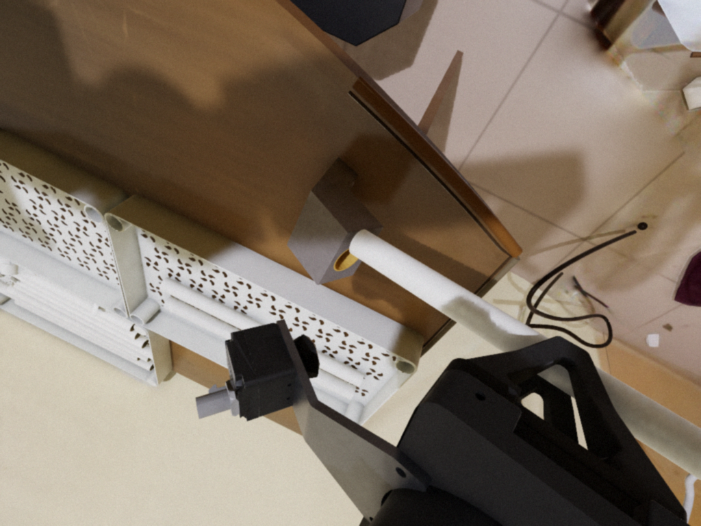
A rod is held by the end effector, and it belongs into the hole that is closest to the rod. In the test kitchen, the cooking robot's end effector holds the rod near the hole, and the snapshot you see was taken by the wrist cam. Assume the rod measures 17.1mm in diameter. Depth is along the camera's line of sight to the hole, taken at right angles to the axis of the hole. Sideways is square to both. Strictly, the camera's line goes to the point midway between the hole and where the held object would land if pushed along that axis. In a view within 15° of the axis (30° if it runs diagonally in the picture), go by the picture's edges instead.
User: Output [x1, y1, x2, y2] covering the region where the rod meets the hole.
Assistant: [290, 150, 450, 310]
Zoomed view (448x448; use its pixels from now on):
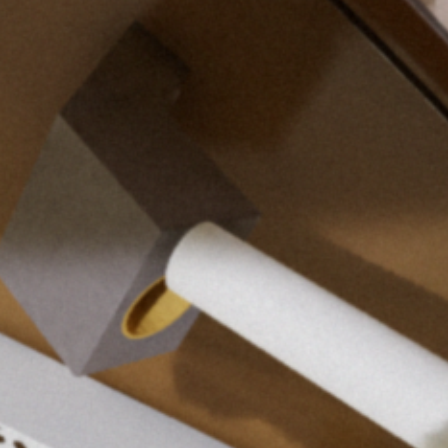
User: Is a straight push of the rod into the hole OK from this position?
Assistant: No. Swing the rod's back end 15° to the left and 3° further from the camera, pivoting on its leading end. Move the rod 11.6 mm to the left and 17.1 mm further from the camera. Then guide it straight in.
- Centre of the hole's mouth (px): (164, 303)
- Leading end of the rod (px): (192, 257)
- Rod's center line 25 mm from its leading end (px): (283, 313)
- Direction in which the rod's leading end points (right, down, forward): [-0.74, -0.49, 0.45]
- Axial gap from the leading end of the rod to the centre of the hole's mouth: 3.8 mm
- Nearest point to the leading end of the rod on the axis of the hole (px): (173, 314)
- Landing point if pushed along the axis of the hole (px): (181, 245)
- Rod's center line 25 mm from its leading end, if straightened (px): (263, 338)
